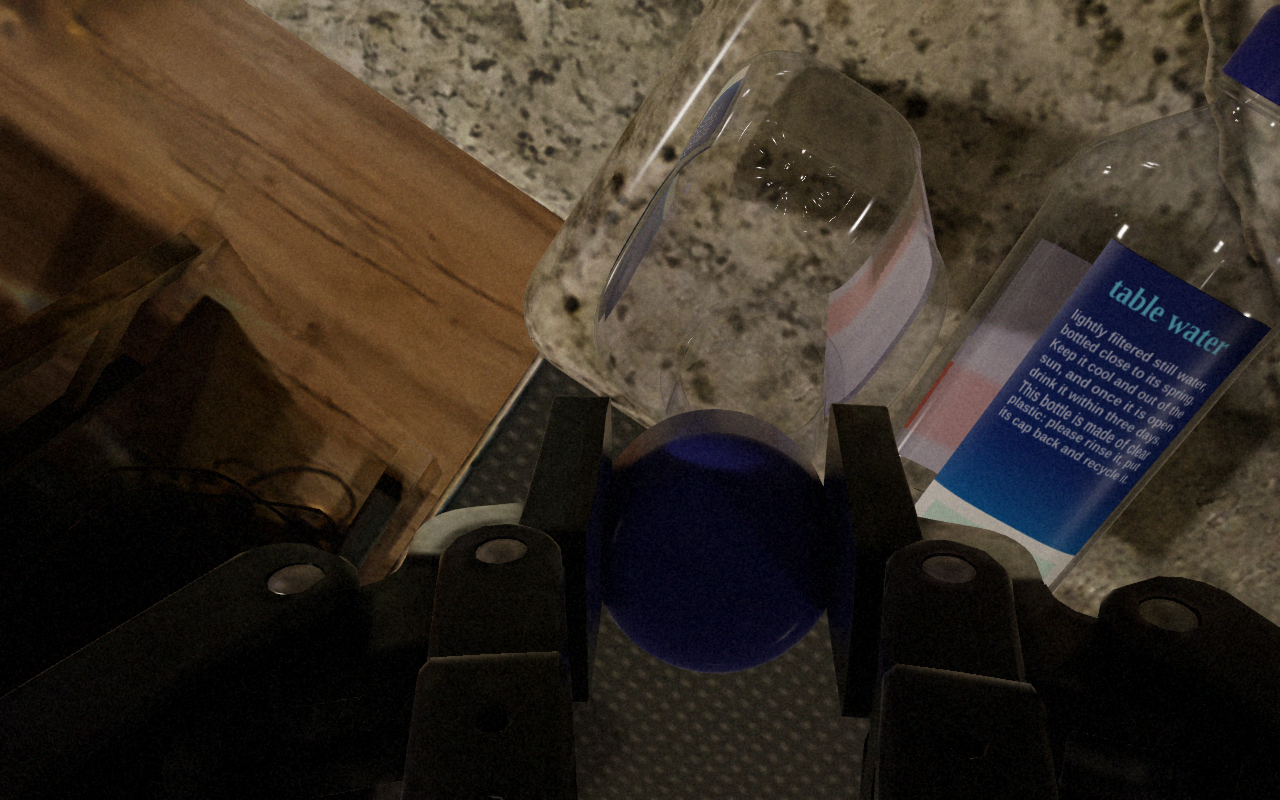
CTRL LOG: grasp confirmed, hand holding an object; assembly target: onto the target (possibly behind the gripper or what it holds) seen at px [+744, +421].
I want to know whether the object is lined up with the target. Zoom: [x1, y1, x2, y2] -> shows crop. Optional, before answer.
[550, 310, 990, 750]
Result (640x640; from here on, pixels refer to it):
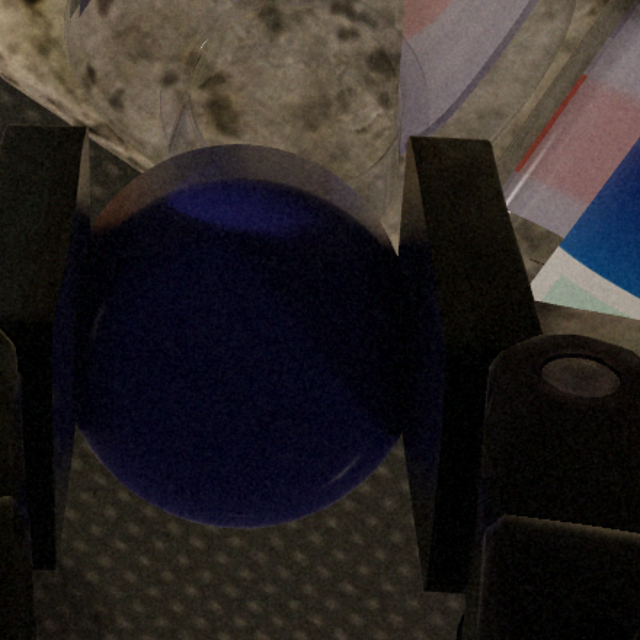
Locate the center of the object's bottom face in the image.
[237, 306]
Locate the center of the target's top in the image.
[282, 162]
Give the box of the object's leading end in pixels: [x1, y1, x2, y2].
[71, 143, 403, 465]
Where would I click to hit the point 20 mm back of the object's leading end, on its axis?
[241, 369]
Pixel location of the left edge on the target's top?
[169, 138]
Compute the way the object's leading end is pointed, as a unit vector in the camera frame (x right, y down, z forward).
[0.04, -0.16, 0.99]
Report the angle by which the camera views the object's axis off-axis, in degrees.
15°
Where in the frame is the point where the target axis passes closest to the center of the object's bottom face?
[253, 306]
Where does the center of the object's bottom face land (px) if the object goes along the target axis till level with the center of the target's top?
[268, 163]
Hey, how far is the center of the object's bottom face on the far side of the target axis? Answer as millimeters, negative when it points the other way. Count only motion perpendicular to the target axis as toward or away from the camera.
+0.4
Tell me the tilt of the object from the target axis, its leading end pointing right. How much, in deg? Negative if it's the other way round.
-4
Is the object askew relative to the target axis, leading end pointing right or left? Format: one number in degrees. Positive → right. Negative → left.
-4
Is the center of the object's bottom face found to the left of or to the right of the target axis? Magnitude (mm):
Left, 1.5 mm
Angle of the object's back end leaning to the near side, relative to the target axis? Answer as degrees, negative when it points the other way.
+17
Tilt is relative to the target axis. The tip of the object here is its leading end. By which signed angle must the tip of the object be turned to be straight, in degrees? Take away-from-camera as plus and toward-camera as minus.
-17°
